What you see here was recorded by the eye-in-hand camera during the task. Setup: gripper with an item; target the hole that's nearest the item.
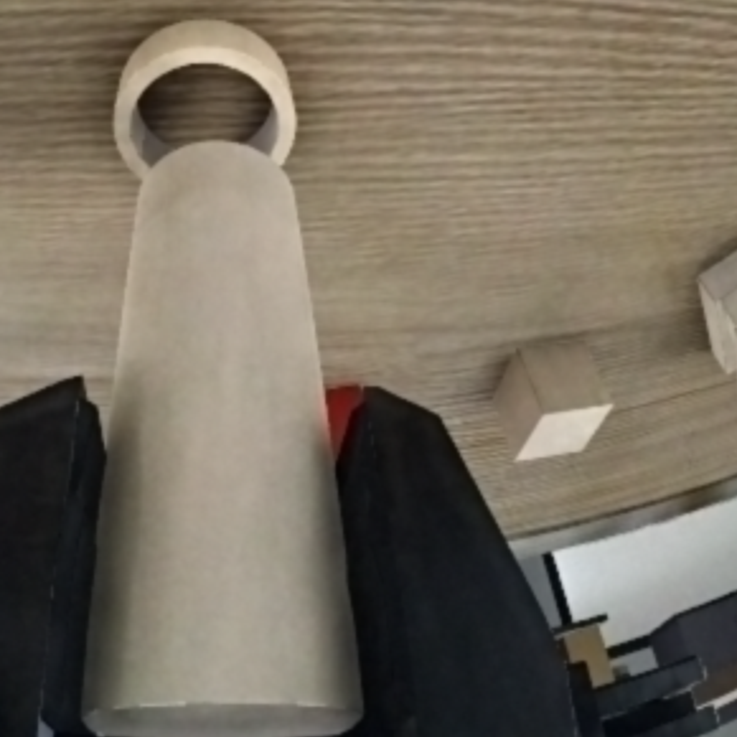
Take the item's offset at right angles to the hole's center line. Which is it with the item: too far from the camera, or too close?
Too close to the camera, 2 mm.
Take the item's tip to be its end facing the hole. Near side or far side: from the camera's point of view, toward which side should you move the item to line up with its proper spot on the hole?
Far side
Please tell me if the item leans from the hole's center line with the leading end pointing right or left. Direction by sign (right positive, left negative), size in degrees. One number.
1
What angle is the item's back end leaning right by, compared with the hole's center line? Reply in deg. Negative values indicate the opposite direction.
-1
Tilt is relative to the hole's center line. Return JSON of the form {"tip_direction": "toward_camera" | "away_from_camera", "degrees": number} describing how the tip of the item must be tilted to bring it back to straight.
{"tip_direction": "toward_camera", "degrees": 2}
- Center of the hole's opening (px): (204, 129)
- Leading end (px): (216, 206)
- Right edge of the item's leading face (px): (294, 205)
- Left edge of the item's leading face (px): (138, 207)
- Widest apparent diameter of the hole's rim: 147 px
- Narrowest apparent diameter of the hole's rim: 124 px
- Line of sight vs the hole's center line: 32 degrees
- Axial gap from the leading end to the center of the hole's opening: 30 mm
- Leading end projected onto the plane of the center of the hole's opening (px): (213, 122)
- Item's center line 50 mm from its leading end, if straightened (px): (223, 437)
